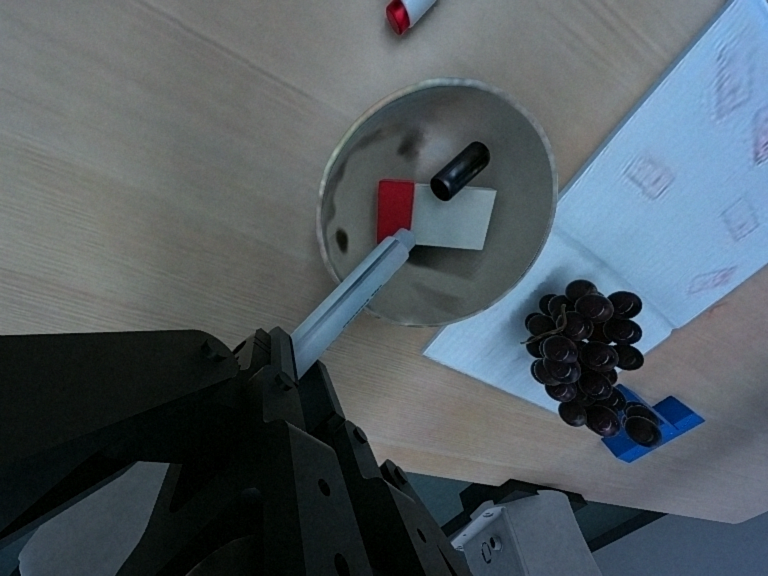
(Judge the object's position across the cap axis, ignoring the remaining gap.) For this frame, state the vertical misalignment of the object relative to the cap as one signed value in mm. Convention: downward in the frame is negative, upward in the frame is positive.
-6.2 mm
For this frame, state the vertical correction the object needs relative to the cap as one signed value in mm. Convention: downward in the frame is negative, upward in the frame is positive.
+6.2 mm
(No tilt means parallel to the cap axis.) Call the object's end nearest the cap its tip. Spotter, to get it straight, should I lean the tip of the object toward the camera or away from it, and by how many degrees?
Toward the camera, 12°
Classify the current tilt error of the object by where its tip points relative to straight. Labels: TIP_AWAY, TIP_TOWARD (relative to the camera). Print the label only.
TIP_AWAY
